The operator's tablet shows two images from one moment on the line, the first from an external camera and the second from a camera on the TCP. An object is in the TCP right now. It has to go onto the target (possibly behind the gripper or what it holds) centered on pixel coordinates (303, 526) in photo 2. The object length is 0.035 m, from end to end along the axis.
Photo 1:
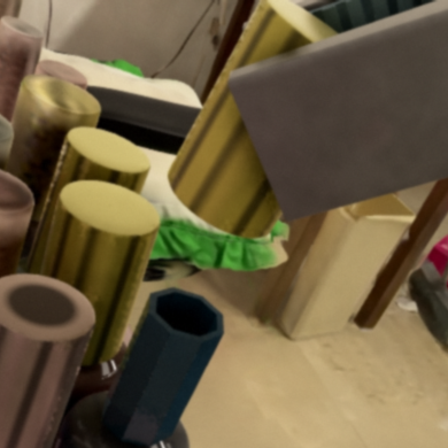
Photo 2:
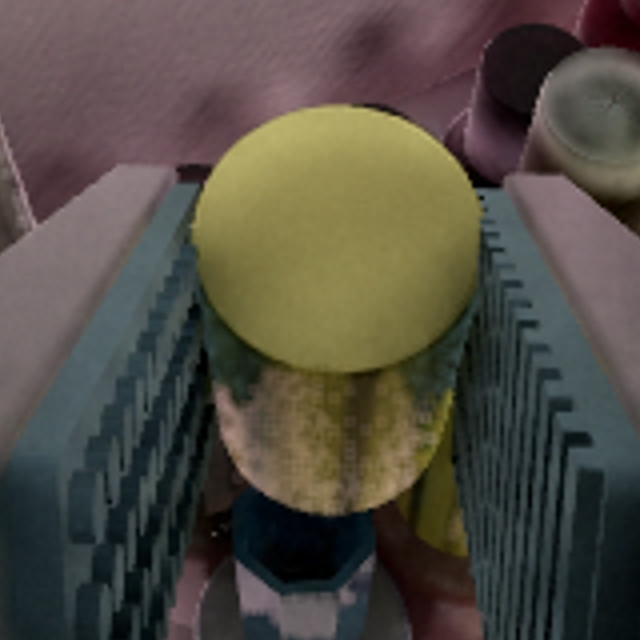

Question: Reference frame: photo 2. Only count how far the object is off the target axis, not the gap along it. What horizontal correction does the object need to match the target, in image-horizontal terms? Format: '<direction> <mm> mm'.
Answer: left 2.5 mm
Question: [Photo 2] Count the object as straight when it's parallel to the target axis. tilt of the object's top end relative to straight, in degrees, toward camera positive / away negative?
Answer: +5°
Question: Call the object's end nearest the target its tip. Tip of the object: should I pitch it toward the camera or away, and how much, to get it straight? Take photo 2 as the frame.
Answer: Toward, 5°
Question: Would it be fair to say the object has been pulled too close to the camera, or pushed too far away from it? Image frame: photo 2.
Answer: pushed
